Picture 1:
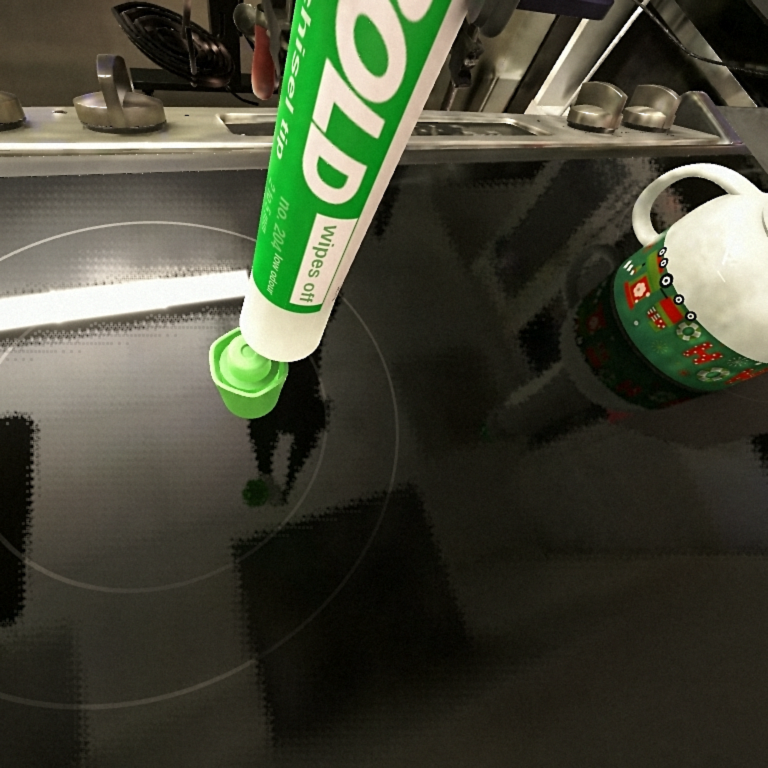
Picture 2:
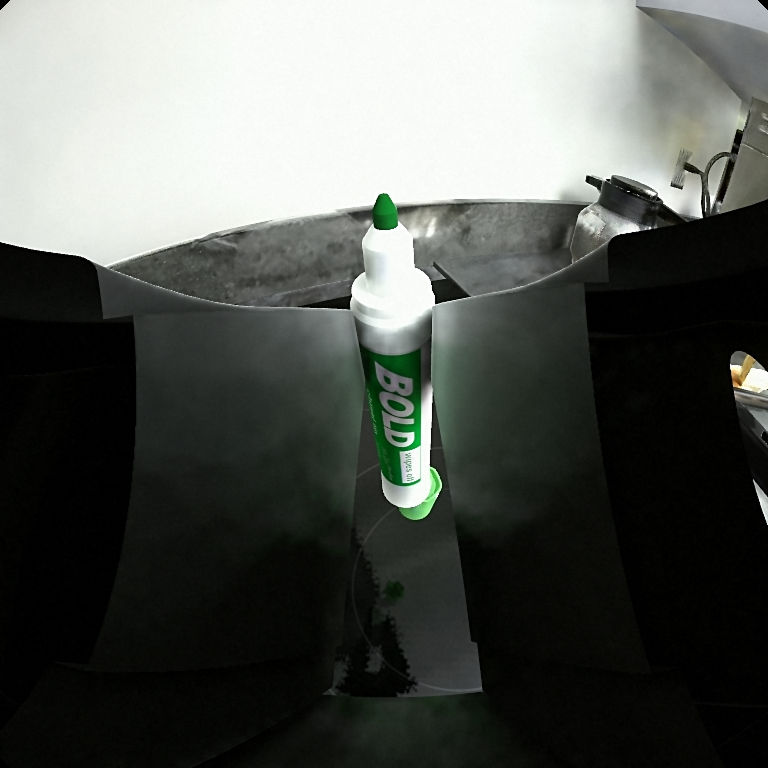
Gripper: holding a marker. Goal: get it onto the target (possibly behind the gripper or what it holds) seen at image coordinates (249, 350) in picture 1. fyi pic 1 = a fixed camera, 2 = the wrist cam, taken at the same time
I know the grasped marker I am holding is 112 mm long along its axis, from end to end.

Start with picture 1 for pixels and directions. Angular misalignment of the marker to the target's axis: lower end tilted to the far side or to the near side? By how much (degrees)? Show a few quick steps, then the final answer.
Lower end at [281, 326]
50 mm back along its center line: [341, 134]
If it were straight, that would be at [300, 139]
The difference has a component of 15.1 px to the far side
At about 5.33 px/mm, that's 15.1 / 5.33 = 2.8 mm
Its upper end leans asin(2.8 / 50) = 3° that way, so its lower end points to the near side
So: 3° to the near side
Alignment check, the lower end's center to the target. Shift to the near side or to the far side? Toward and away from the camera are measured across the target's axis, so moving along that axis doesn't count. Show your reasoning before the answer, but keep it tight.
Picture 1: lower end at [281, 326], target at [249, 350]
Picture 2: lower end at [406, 485], target at [421, 476]
Let g be the gap along the axis, d the offset away from picture 1's camera, and s the offset to the right in picture 1
s ≈ 7.2 mm
In picture 1 it looks 5.5 mm out along the axis: 0.44 g + 0.9 d - 0.07 s = 5.5
In picture 2 it looks -5.0 mm out along the axis: 0.51 g - 0.81 d - 0.3 s = -5.0
Solving: g = 2.8 mm, d = 5.3 mm
So: near side
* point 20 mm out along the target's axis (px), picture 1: [246, 304]
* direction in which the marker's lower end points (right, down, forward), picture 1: [-0.36, 0.42, 0.83]
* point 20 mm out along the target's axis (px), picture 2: [426, 449]
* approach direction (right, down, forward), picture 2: [-0.02, 0.70, 0.72]
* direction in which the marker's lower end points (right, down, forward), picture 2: [0.08, 0.64, 0.76]
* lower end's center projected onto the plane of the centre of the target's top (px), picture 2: [405, 489]
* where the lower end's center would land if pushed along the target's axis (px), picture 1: [281, 332]
